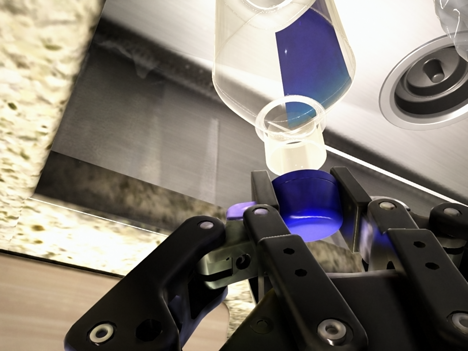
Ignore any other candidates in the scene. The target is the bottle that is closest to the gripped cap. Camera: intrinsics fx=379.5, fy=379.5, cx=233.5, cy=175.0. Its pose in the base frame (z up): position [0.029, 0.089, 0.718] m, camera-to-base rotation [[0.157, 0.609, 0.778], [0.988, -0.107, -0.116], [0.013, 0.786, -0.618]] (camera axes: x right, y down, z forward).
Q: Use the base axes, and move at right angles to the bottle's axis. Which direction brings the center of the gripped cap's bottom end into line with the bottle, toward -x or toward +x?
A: -x
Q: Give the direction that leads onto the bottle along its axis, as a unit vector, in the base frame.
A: [0.00, 0.00, -1.00]
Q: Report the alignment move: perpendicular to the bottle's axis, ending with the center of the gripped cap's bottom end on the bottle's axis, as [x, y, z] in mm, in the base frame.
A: [-10.3, -0.8, 0.0]
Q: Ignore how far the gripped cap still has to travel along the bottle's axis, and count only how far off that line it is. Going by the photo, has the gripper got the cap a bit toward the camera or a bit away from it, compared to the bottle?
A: A bit away from the camera, 10.3 mm.
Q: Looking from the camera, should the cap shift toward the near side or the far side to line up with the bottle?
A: Near side
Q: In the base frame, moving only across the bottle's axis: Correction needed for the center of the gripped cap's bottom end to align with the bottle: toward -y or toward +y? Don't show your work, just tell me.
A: -y
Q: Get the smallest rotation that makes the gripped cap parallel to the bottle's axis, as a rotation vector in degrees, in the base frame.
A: [1, -6, 0]
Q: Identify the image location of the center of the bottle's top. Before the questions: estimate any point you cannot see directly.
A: (296, 158)
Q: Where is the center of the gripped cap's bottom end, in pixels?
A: (300, 188)
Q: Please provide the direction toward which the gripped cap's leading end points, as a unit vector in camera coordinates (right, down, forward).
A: [-0.05, -0.84, 0.54]
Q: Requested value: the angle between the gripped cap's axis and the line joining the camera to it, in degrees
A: 60
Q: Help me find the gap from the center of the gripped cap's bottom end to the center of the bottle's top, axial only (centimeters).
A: 0.79
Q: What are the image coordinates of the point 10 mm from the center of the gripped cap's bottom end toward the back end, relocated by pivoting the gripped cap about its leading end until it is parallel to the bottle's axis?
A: (303, 207)
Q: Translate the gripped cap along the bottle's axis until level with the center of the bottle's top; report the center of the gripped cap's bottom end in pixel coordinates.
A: (298, 173)
